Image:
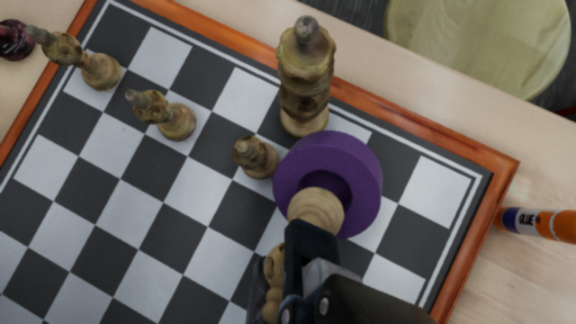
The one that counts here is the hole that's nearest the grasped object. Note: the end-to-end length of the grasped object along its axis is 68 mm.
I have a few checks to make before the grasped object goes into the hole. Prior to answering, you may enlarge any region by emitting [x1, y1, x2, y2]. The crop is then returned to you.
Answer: [180, 94, 410, 324]
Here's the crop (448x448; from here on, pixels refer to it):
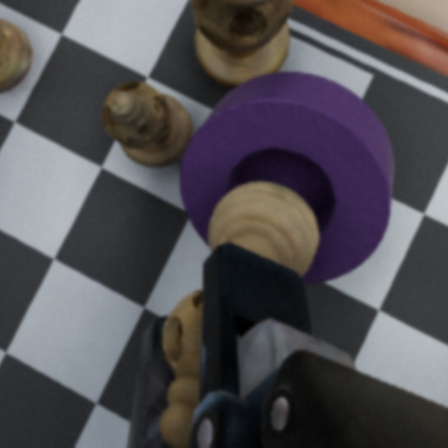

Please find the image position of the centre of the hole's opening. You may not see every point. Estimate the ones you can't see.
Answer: (279,199)

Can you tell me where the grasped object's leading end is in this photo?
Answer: (266,226)

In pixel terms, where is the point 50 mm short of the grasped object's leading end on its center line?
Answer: (207,364)

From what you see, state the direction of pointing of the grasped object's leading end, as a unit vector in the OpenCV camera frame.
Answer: [0.31, -0.42, 0.85]

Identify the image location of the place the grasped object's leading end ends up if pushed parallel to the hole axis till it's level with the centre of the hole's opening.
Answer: (274,207)

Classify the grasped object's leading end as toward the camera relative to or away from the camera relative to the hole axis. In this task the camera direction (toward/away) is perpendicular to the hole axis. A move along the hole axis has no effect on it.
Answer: Away

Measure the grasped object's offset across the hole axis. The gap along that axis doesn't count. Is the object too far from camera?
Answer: Yes

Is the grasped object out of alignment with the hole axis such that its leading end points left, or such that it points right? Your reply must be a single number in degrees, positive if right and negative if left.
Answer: 0.8

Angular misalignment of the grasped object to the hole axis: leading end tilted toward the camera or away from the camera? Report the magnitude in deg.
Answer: Toward, 0.3 degrees
